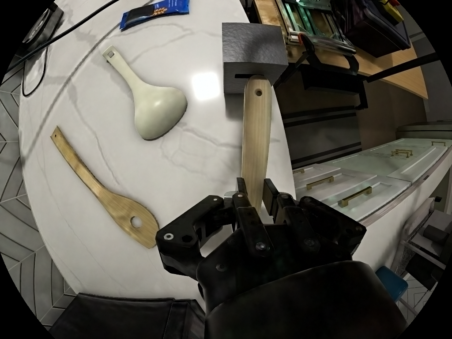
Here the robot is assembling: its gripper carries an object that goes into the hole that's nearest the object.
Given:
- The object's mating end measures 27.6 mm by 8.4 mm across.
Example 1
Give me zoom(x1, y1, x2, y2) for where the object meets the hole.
zoom(180, 50, 320, 190)
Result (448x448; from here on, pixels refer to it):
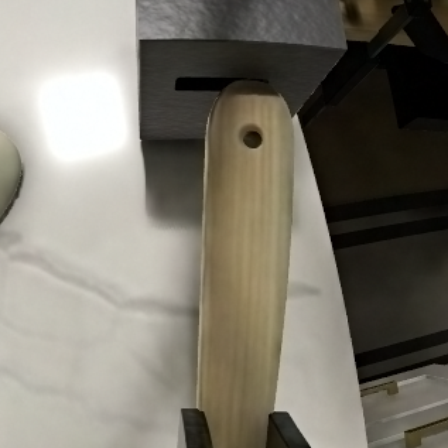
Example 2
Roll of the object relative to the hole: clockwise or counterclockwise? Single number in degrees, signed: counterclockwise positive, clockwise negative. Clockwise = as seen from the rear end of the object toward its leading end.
-1
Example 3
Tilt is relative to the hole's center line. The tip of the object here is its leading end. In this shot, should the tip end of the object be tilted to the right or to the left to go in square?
It should be tilted to the left.
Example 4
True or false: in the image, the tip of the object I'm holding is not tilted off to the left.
True
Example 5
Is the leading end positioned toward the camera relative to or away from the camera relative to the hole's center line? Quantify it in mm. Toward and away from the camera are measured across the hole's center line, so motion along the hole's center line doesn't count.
5.2 mm toward
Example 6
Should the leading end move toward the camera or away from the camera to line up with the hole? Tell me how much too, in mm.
5.2 mm away
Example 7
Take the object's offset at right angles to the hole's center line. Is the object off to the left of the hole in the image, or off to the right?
It's off to the right.
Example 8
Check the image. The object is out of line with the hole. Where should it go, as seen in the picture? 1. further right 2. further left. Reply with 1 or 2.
2
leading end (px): (251, 83)
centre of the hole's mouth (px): (221, 84)
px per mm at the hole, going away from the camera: 1.2
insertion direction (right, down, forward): [-0.04, -0.99, -0.13]
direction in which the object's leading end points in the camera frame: [0.07, -0.98, -0.16]
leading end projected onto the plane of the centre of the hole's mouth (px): (251, 76)
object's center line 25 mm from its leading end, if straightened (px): (257, 154)
